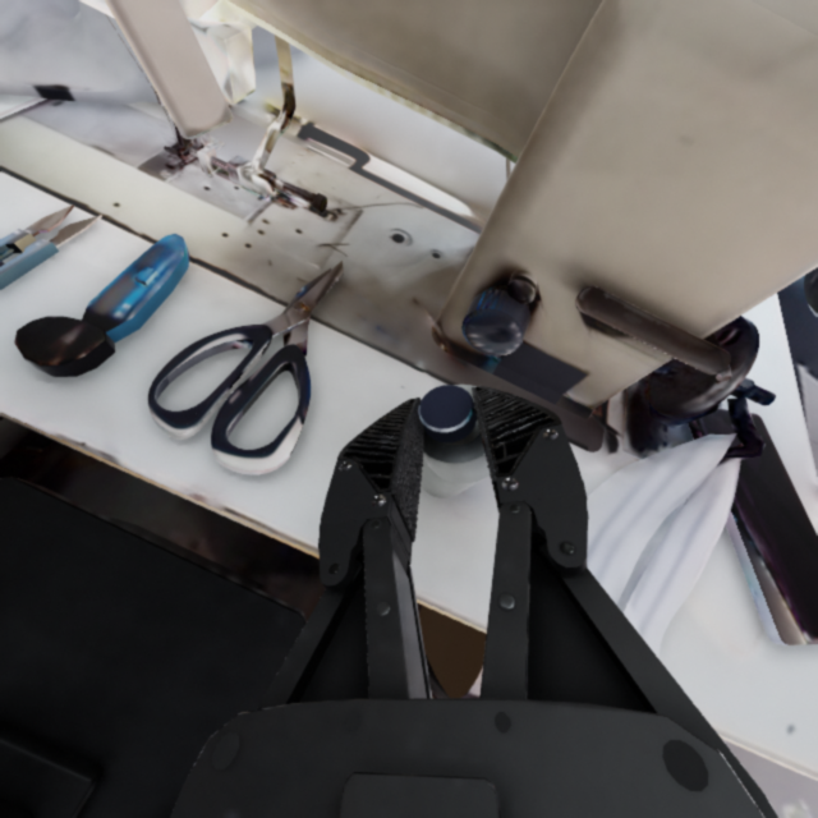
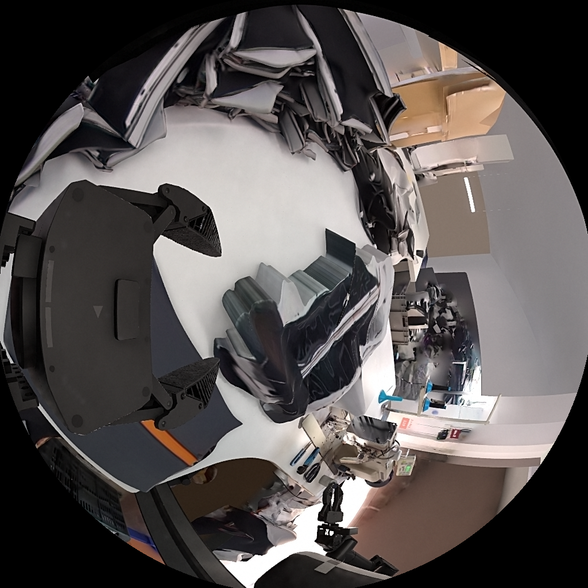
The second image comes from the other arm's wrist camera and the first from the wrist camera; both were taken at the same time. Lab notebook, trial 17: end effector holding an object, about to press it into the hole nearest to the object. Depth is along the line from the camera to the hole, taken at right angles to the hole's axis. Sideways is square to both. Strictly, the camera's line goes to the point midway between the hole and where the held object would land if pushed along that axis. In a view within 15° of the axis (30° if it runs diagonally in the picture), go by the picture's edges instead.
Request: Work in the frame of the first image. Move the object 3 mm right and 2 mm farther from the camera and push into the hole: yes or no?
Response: Yes. It's already straight, so go ahead.
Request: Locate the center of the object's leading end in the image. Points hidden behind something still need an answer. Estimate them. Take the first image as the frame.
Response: (449, 420)
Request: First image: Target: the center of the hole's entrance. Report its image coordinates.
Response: (456, 421)
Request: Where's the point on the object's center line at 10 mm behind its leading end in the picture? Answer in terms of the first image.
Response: (446, 409)
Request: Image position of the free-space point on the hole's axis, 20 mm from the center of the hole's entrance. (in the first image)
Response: (450, 399)
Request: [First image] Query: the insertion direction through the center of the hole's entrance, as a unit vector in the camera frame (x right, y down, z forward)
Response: [0.26, 0.53, 0.81]
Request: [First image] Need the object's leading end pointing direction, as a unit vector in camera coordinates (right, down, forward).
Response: [0.25, 0.51, 0.82]
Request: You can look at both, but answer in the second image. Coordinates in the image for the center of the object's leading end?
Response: (333, 485)
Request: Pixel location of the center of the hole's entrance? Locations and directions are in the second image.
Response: (332, 484)
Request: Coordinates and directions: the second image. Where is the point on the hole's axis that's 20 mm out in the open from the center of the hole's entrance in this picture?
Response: (335, 485)
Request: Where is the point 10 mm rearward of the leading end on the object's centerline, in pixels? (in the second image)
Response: (334, 486)
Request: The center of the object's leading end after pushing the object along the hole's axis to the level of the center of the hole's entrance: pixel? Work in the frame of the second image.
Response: (332, 484)
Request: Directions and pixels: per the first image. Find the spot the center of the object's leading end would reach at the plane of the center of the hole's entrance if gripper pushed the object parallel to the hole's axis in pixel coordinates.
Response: (451, 426)
